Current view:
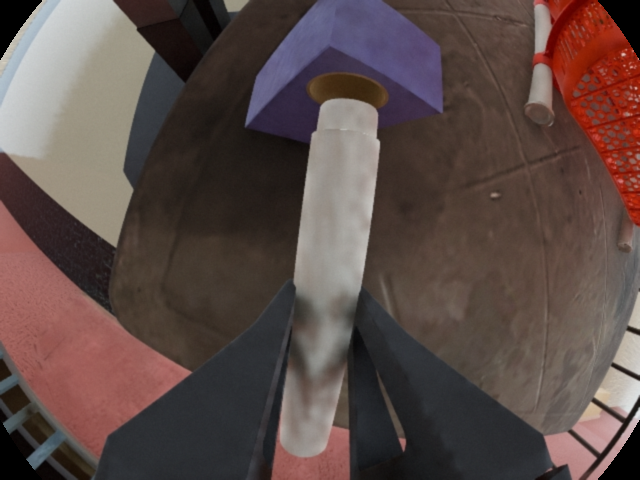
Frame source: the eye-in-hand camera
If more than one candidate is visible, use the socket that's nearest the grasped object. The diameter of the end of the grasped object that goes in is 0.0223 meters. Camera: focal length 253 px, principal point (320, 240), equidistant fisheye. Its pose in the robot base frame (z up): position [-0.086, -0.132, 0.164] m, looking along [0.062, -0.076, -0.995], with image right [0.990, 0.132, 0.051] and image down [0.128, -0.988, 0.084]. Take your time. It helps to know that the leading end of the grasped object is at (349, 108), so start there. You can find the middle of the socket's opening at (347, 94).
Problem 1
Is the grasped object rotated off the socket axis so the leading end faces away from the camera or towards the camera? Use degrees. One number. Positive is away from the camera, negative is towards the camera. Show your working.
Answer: Leading end at (349, 108)
50 mm back along its center line: (330, 258)
If it were straight, that would be at (329, 261)
The difference has a component of 2.2 px away from the camera
At about 0.46 px/mm, that's 2.2 / 0.46 = 4.8 mm
Its rear end leans asin(4.8 / 50) = 6° that way, so its leading end points towards the camera
=> -6
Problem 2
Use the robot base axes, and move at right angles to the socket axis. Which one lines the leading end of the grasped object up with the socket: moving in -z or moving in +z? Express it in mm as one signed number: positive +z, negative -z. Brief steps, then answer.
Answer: Move right ≈ -1.4 mm, along [0.99, 0.00, 0.10]
Move away from the camera ≈ 8.9 mm, along [0.10, 0.00, -0.99]
z: -1.4 × 0.1 + 8.9 × -0.99 = -9.0 mm
=> -9.0
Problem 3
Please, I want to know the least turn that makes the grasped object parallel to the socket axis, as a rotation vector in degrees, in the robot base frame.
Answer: [-5, 0, -1]
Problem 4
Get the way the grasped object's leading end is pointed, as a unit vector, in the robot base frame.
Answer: [-0.02, 1.00, 0.09]
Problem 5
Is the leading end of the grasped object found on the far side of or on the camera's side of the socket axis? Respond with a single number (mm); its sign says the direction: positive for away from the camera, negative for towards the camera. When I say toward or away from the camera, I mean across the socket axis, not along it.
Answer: -8.9
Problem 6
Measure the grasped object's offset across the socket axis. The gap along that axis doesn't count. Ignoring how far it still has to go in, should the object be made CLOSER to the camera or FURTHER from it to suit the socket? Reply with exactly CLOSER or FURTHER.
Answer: FURTHER
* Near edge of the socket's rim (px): (349, 74)
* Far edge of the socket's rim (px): (345, 109)
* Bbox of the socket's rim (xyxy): [310, 74, 384, 110]
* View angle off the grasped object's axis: 70°
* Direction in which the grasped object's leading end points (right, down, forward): [0.12, -0.98, -0.17]
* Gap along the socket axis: 10.5 mm
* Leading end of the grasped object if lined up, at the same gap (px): (344, 118)
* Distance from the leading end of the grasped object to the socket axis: 9.0 mm
